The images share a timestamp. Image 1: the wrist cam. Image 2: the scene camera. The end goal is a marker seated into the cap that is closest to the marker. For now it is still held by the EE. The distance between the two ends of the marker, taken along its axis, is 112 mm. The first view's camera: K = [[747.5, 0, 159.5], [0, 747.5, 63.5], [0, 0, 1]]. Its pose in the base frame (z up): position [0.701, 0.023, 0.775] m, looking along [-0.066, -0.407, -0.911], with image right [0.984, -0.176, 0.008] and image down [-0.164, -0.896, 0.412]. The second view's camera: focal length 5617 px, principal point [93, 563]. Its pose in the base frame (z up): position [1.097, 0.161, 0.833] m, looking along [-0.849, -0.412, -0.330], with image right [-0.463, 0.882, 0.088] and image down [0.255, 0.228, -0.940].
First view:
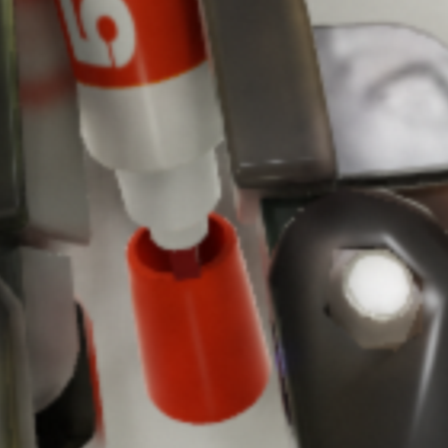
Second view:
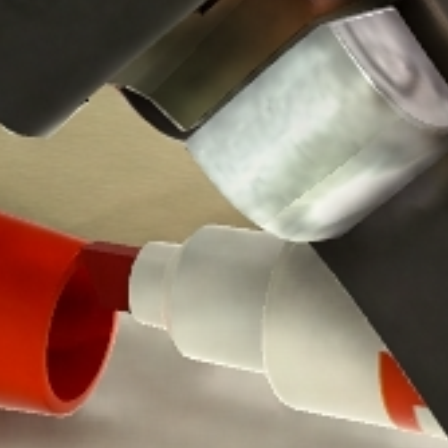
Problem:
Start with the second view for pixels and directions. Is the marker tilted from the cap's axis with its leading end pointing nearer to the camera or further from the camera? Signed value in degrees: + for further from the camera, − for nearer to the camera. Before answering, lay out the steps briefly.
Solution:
If it were straight, the marker would be seen about 65° from end-on
It's seen about 64° from end-on
Its rear end leans 65 - 64 = 1° nearer to the camera, so its leading end points further from the camera
=> +1
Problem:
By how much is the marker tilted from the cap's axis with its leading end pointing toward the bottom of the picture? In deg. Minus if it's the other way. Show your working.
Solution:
Leading end at [86, 261]
20 mm back along its center line: [303, 297]
If it were straight, that would be at [302, 311]
The difference has a component of 13.6 px toward the top of the picture
At about 12.24 px/mm, that's 13.6 / 12.24 = 1.1 mm
Its rear end leans asin(1.1 / 20) = 3° that way, so its leading end points toward the bottom of the picture
=> +3
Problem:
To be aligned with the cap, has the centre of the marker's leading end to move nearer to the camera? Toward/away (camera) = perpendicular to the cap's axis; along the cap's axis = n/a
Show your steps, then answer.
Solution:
The second view: leading end at [86, 261], cap at [80, 331]
The first view: leading end at [187, 270], cap at [180, 241]
Let g be the gap along the axis, d the offset away from the second view's camera, and s the offset downward in the second view
s ≈ -5.8 mm
In the second view it looks -0.8 mm out along the axis: 0.91 g + 0.42 d = -0.8
In the first view it looks 0.1 mm across the axis (right is positive): -0.91 d + 0.4 s = 0.1
Solving: g = 0.3 mm, d = -2.7 mm
=> no
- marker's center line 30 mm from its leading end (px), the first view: [142, 57]
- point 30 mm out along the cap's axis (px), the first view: [137, 33]
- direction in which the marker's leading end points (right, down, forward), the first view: [0.17, 0.87, 0.46]
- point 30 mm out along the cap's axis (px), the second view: [404, 407]
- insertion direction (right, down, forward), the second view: [-0.88, -0.23, 0.41]
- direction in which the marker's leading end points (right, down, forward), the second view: [-0.89, -0.17, 0.43]
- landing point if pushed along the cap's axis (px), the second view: [82, 260]
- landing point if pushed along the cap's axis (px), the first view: [188, 273]
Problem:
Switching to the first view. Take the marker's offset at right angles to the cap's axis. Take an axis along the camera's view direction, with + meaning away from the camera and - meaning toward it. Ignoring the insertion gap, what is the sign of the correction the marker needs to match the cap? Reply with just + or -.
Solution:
+
